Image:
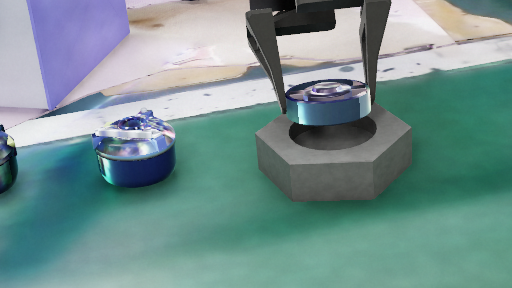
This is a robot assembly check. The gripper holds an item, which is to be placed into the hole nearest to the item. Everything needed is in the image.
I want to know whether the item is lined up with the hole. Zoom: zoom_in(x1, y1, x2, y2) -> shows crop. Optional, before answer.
zoom_in(230, 20, 430, 220)
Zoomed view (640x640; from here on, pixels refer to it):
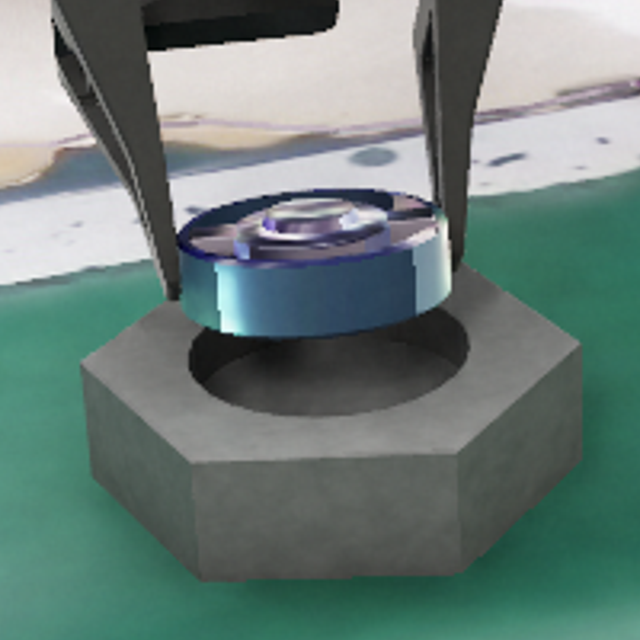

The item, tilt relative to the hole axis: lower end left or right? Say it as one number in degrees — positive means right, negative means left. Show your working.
Lower end at (315, 300)
20 mm back along its center line: (309, 220)
If it were straight, that would be at (311, 225)
The difference has a component of 1.1 px left
At about 4.2 px/mm, that's 1.1 / 4.2 = 0.3 mm
Its top leans asin(0.3 / 20) = 1° that way, so its lower end points right
Final answer: 1

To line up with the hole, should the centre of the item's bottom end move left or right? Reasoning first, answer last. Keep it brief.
Lower end at (315, 300), hole at (328, 350)
Gap along the axis ≈ 10.3 mm
Pushed straight in, it lands at (318, 338)
Its miss has a component of 9.2 px left
Scale that way ≈ 4.15 px/mm
Offset = 9.2 / 4.15 = 2.2 mm
Final answer: right

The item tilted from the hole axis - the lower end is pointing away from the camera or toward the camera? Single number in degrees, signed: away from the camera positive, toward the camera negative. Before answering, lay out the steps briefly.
If it were straight, the item would be seen about 64° from end-on
It's seen about 73° from end-on
Its top leans 73 - 64 = 9° away from the camera, so its lower end points toward the camera
Final answer: -9

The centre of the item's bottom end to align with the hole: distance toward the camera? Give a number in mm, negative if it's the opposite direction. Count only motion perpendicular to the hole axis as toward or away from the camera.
6.9

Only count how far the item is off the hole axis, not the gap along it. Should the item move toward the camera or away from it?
toward
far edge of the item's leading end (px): (313, 262)
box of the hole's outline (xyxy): [188, 288, 469, 417]
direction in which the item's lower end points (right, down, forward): [0.10, 0.94, 0.32]
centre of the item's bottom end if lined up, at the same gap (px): (325, 312)
